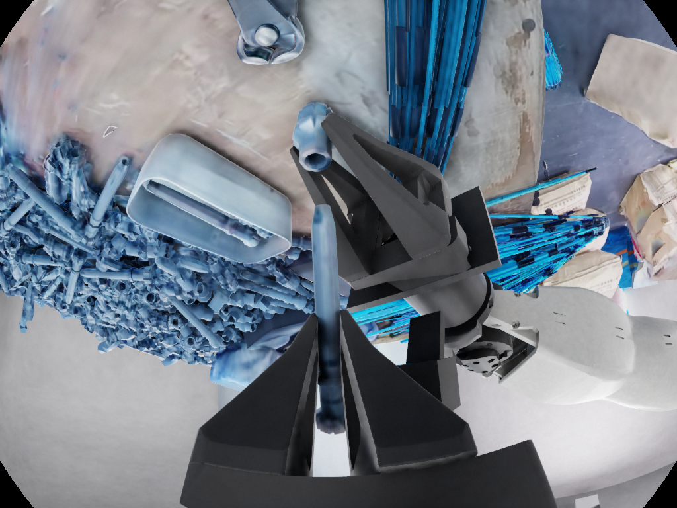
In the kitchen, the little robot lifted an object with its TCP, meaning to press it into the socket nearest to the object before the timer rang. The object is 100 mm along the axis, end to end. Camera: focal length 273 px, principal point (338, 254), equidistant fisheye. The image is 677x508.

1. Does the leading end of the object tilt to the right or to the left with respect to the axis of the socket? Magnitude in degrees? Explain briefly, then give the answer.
Leading end at (322, 206)
50 mm back along its center line: (328, 323)
If it were straight, that would be at (327, 322)
The difference has a component of 1.5 px to the right
At about 2.56 px/mm, that's 1.5 / 2.56 = 0.6 mm
Its tail end leans asin(0.6 / 50) = 1° that way, so its leading end points to the left
So: 1° left
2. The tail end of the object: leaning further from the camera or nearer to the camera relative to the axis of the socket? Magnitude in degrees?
20° further
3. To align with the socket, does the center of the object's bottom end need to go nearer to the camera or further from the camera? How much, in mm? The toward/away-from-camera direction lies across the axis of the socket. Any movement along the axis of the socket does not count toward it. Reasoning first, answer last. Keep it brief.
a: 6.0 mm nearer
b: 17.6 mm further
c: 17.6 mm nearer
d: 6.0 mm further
Leading end at (322, 206), socket at (315, 161)
Gap along the axis ≈ 21.7 mm
Pushed straight in, it lands at (320, 169)
Its miss has a component of 8.6 px further from the camera
Scale that way ≈ 1.44 px/mm
Offset = 8.6 / 1.44 = 6.0 mm
So: a
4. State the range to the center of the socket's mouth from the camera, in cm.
12.9 cm
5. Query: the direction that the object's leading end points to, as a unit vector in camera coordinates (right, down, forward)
[-0.06, -0.99, 0.09]
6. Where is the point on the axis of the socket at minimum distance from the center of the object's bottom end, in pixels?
(316, 198)
